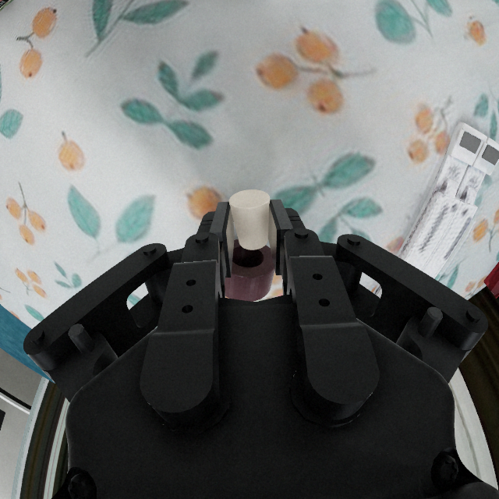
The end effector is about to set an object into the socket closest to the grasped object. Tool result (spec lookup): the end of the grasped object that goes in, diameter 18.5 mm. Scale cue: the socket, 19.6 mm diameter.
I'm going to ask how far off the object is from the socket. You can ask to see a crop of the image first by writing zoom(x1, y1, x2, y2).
zoom(170, 170, 300, 300)
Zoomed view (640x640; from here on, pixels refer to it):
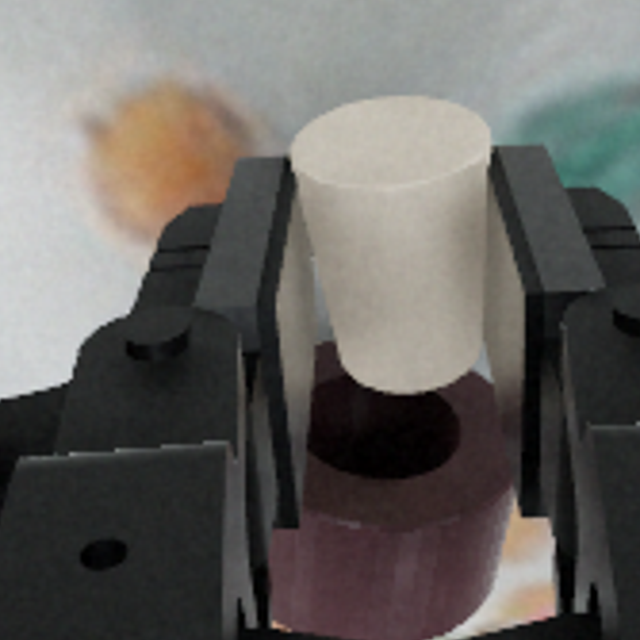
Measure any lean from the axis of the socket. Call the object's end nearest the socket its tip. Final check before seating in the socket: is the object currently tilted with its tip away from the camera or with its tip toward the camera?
It is tilted with its tip 3° away from the camera.
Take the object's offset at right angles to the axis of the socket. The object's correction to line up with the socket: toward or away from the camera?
Toward
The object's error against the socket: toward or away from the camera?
Away
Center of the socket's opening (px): [378, 423]
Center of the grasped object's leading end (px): [410, 350]
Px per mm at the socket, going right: 8.6
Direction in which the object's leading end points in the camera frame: [0.09, 0.77, 0.64]
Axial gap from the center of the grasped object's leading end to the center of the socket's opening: 0.0100 m
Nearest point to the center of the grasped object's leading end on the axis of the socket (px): [386, 353]
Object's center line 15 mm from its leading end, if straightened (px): [426, 234]
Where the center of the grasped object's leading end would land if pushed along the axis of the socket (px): [400, 419]
